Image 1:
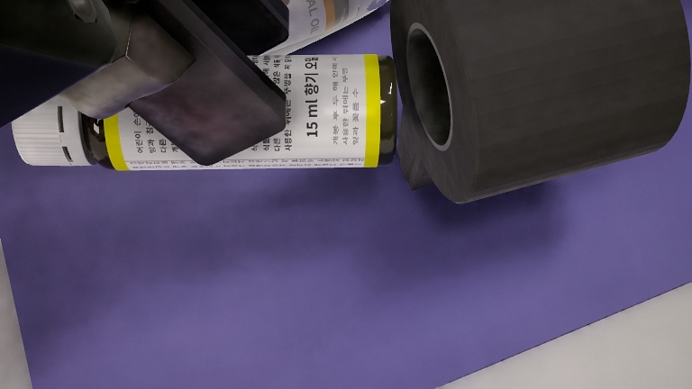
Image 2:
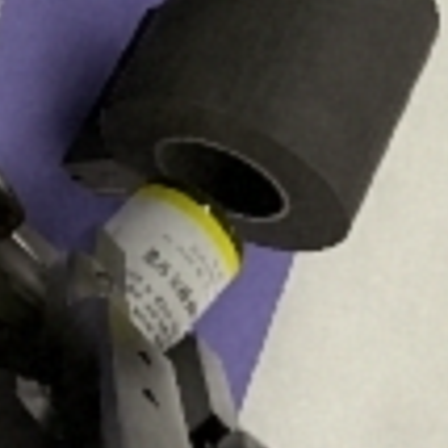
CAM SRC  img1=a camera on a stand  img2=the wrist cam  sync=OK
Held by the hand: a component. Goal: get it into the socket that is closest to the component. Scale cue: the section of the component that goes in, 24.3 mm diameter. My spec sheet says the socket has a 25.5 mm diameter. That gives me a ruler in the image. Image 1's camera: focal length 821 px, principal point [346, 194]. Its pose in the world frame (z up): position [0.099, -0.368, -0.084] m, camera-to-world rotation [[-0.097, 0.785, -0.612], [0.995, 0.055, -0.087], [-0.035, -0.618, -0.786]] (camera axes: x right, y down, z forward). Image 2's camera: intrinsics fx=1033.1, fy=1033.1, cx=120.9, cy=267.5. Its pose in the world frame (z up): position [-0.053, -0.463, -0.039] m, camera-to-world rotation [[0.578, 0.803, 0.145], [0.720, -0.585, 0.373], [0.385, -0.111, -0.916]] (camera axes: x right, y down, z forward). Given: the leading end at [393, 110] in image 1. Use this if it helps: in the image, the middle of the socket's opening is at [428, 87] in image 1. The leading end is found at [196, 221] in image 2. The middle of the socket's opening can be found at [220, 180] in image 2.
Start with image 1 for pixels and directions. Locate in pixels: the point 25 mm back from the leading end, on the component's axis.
[275, 111]

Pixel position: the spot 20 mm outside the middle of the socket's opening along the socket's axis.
[338, 109]

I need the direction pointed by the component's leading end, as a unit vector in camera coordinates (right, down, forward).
[1.00, -0.01, 0.04]

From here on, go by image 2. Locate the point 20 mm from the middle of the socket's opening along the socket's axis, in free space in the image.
[174, 271]

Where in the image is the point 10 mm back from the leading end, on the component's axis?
[164, 257]

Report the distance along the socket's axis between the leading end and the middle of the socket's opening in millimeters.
8.1 mm

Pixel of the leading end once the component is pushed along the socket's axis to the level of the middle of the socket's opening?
[214, 186]

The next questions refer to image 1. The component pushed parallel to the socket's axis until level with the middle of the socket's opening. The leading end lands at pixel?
[428, 102]

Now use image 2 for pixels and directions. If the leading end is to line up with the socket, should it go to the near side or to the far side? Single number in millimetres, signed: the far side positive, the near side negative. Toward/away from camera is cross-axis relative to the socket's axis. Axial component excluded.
-3.6

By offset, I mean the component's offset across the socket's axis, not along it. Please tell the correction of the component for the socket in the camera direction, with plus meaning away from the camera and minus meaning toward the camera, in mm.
-3.6 mm

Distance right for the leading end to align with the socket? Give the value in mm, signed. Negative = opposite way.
0.5

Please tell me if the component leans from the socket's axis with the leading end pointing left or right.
right

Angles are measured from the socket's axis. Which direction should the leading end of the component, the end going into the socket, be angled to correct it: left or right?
left

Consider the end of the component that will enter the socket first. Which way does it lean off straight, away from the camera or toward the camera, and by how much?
Away from the camera, 8°

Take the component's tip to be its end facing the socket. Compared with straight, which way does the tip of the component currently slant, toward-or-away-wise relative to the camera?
Away from the camera
